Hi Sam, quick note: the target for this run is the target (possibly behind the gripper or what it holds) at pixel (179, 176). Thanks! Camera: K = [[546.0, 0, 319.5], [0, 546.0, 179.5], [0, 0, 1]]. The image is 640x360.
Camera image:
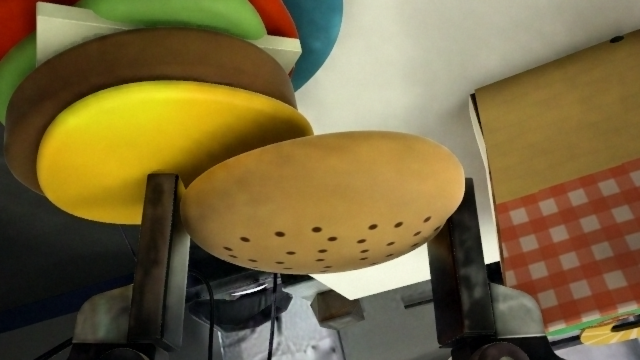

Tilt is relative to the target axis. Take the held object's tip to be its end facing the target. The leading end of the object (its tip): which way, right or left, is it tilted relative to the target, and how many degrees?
Right, 6°
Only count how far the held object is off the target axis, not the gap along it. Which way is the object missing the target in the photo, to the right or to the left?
It's missing it to the right.
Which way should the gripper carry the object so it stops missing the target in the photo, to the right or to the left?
It should carry it to the left.
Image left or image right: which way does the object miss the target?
Image right
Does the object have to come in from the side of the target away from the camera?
Yes
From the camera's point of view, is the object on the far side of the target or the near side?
The far side
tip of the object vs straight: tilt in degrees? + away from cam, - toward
-2°
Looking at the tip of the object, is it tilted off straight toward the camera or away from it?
Toward
